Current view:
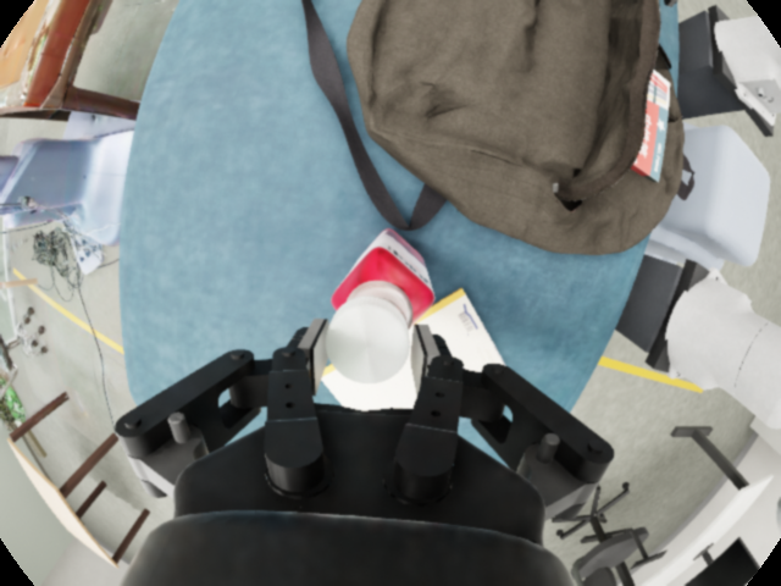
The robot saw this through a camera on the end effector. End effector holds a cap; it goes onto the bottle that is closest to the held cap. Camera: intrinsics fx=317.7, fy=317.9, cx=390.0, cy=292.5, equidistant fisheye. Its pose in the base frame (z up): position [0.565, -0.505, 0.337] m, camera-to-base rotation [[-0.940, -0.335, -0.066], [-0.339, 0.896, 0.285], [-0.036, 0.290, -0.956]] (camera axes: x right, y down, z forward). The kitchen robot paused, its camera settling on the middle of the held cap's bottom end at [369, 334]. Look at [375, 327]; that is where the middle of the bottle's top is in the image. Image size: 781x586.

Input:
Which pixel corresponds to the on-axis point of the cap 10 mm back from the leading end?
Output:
[368, 340]
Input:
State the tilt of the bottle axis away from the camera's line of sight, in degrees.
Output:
24
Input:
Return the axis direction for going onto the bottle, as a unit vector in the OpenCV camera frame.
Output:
[0.04, -0.29, 0.96]
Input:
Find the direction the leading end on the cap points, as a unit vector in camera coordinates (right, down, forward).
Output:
[-0.03, -0.20, 0.98]
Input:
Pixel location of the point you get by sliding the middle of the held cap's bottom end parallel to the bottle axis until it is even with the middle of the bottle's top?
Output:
[369, 330]
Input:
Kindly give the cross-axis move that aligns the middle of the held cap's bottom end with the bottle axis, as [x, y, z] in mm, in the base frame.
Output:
[-2.3, -2.7, 0.0]
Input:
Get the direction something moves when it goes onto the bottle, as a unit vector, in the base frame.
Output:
[0.00, 0.00, -1.00]
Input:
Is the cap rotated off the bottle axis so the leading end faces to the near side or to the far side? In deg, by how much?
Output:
6 degrees to the far side
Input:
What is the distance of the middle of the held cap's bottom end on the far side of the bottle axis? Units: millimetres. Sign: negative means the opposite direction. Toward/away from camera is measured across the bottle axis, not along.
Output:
2.4
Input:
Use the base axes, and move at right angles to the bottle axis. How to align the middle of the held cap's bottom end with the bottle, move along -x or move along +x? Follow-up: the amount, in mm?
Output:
2.3 mm -x
